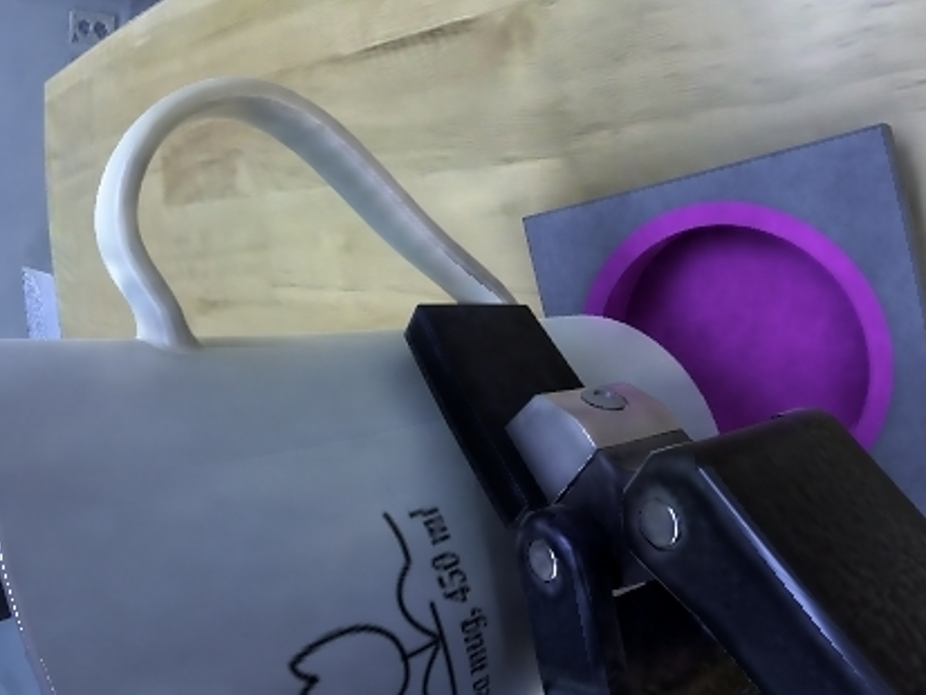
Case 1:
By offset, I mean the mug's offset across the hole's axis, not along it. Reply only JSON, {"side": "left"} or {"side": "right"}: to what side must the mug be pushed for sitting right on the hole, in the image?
{"side": "right"}
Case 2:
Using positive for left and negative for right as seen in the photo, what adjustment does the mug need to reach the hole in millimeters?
-22 mm
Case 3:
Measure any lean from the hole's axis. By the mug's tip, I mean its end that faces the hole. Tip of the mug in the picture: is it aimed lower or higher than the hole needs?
lower
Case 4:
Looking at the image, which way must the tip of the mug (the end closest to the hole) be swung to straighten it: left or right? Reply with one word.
left
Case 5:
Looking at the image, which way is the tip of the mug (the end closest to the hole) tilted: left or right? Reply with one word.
right
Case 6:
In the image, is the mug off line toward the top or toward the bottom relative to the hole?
Toward the bottom
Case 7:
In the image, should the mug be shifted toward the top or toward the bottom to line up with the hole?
Toward the top
